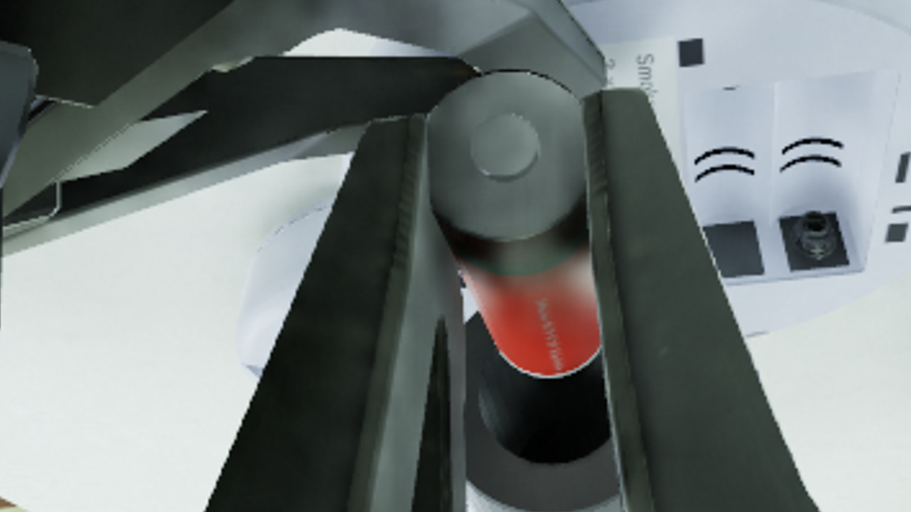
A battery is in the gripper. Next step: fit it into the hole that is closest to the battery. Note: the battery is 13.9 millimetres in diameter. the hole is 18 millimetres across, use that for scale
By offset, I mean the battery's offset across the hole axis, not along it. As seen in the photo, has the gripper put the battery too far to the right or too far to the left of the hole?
It has put it too far to the right.

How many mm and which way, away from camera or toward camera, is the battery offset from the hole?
4.6 mm away from the camera.

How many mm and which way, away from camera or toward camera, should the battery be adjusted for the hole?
4.6 mm toward the camera.

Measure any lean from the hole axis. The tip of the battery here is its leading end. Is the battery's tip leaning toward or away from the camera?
It's leaning away from the camera.

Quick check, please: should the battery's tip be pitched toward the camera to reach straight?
Yes
